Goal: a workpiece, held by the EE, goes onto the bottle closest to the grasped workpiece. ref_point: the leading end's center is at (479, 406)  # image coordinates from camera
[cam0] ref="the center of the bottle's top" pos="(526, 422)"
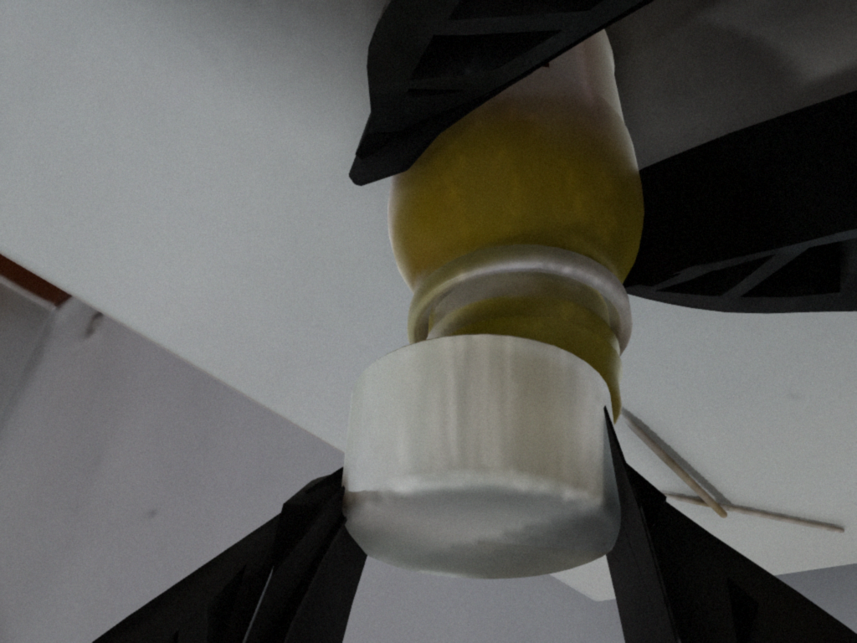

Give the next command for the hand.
Shift the workpiece 6.0 mm right and 7.6 mm farther from the camera. Then slide it straight on.
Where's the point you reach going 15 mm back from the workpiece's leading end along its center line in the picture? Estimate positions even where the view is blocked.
(479, 526)
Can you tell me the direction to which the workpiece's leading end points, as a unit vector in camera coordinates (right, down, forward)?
[0.04, -0.80, 0.59]
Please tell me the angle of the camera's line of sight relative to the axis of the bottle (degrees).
61°
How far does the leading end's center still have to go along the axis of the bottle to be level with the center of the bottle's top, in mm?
2.0 mm
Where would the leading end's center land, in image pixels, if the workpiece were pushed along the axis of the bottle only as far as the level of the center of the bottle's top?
(479, 392)
